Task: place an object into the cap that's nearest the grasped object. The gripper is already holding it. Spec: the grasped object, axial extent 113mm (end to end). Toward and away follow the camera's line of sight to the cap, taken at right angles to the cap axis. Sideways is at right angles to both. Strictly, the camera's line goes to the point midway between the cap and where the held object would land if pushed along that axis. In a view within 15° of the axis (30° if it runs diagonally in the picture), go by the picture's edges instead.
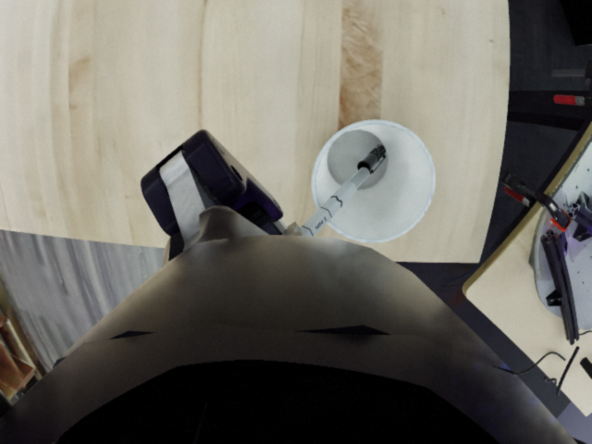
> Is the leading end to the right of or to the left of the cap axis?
right

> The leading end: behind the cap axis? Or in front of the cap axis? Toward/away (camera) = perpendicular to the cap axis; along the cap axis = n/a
in front

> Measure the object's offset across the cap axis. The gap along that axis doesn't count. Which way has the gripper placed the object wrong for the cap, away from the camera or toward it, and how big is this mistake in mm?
Toward the camera, 3.4 mm.

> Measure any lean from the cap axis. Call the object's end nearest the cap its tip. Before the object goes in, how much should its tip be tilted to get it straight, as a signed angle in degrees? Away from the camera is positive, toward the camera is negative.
+4°

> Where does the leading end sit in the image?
(364, 172)

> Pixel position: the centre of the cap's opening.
(363, 167)

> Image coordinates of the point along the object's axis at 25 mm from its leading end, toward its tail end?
(351, 186)

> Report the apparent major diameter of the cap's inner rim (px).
12

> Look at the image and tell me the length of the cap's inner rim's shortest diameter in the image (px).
10

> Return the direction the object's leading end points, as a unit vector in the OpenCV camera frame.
[0.57, -0.55, 0.61]

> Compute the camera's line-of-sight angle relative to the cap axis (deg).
32

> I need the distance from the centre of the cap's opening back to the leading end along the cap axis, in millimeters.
9.6

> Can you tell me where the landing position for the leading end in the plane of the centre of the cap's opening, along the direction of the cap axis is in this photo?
(368, 167)

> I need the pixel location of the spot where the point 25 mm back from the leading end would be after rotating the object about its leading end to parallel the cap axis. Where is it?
(352, 185)

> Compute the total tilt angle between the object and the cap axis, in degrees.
4
